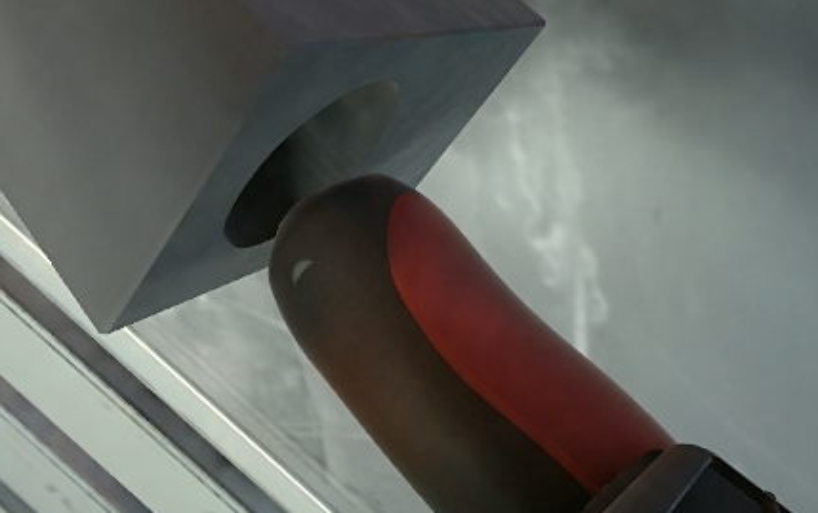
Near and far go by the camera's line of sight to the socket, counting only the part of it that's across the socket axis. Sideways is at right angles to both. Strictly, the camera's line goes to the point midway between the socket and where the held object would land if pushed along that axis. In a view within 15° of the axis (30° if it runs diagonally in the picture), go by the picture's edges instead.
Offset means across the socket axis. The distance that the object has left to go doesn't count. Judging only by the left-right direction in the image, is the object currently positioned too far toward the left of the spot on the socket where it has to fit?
Yes

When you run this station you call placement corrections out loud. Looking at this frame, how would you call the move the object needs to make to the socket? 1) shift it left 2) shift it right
2

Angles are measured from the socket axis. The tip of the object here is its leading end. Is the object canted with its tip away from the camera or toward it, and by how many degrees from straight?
Tip toward the camera, 2°

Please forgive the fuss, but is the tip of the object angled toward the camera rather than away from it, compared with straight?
Yes
